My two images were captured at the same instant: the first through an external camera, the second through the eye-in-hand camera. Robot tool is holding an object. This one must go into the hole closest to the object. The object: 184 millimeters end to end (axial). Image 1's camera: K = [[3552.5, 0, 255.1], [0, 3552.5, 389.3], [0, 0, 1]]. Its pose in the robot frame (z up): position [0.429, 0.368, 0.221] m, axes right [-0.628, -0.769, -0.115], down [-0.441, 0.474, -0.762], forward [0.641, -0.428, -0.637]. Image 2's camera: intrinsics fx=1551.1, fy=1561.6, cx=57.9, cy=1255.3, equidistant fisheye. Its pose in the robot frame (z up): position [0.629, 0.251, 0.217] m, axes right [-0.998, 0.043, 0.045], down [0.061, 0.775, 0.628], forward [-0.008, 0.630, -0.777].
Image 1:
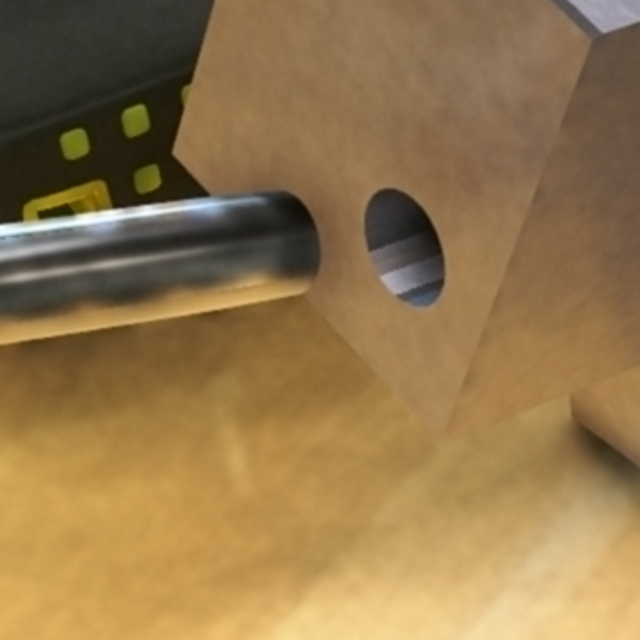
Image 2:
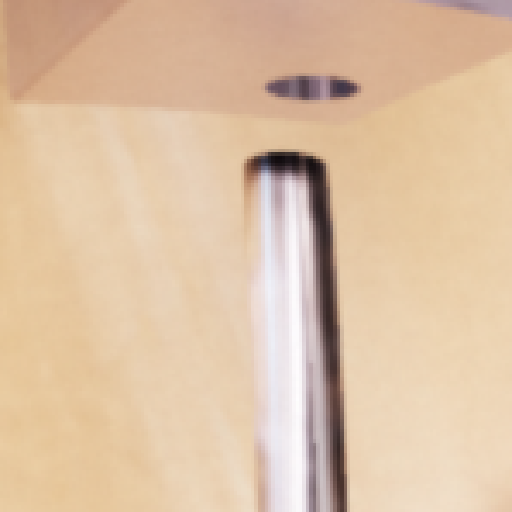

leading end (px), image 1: (286, 242)
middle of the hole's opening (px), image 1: (404, 247)
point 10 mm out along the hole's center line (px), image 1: (301, 284)
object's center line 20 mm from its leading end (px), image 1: (68, 270)
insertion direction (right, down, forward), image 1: [0.78, -0.29, 0.56]
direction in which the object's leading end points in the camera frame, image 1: [0.77, -0.12, 0.62]
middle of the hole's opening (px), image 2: (312, 88)
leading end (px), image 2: (285, 166)
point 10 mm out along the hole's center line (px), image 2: (318, 182)
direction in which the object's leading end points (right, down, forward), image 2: [-0.02, -0.96, -0.27]
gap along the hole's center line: 8.8 mm
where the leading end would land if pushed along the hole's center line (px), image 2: (280, 82)
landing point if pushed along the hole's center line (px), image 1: (376, 211)
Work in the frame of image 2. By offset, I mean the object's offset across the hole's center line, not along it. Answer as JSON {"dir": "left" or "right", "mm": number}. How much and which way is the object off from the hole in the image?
{"dir": "left", "mm": 3.0}
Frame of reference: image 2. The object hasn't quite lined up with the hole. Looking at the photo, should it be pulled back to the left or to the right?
It should be pulled back to the right.
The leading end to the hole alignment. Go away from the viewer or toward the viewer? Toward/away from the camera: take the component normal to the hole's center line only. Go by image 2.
away
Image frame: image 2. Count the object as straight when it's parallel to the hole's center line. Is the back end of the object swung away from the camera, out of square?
No
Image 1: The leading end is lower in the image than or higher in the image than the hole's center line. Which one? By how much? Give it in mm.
higher, 3.3 mm
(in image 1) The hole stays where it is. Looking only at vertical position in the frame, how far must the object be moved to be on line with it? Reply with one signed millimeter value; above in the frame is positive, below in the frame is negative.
-3.3 mm
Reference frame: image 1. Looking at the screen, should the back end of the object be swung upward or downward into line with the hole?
downward
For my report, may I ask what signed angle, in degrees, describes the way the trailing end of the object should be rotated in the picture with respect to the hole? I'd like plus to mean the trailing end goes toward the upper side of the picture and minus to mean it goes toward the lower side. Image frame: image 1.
-9°
